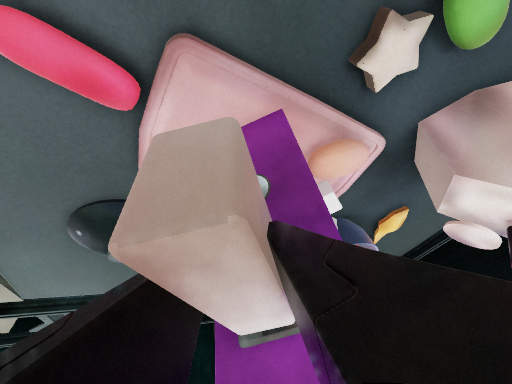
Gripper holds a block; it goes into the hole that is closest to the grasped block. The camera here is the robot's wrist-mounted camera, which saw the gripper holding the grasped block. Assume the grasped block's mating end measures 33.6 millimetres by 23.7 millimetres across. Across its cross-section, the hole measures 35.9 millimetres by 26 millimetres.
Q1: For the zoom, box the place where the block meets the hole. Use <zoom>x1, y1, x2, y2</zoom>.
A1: <zoom>60, 74, 370, 384</zoom>
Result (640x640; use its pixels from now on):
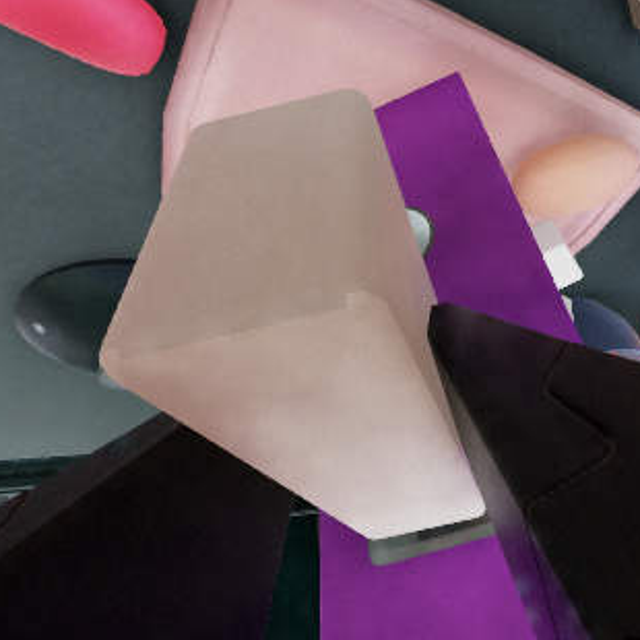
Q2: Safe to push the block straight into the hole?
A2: No. Tilt the block's tail end 8° left and 4° toward the bottom of the picture, pivoting on its leading end. Then guide it straight in.
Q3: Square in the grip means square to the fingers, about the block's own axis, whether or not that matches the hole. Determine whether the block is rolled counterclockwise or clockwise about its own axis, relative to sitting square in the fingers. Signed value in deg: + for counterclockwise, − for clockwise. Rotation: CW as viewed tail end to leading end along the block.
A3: -3
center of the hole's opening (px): (422, 442)
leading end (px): (417, 439)
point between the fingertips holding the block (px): (374, 342)
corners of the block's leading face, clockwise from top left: (363, 378), (454, 357), (489, 519), (372, 542)
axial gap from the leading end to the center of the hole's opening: 3 mm
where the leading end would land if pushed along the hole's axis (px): (423, 443)
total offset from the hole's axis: 0 mm
